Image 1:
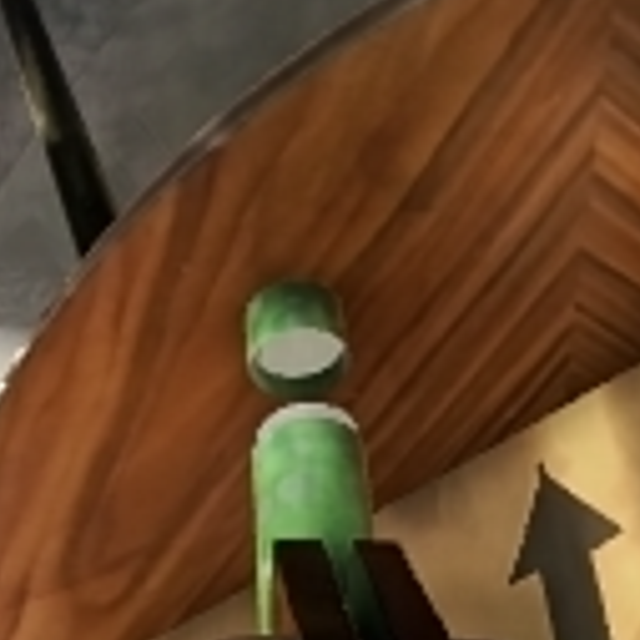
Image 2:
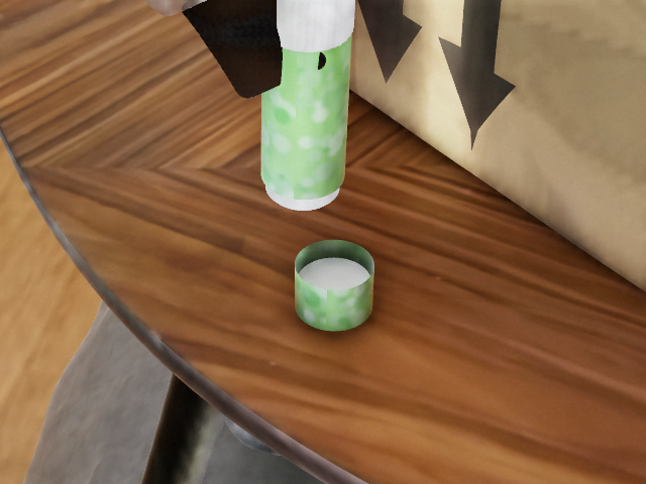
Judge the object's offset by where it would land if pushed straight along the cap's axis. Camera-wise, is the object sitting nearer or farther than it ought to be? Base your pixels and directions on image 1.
nearer
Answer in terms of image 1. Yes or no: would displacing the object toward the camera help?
No
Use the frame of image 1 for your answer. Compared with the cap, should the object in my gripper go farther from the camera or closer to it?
It should go farther from the camera.
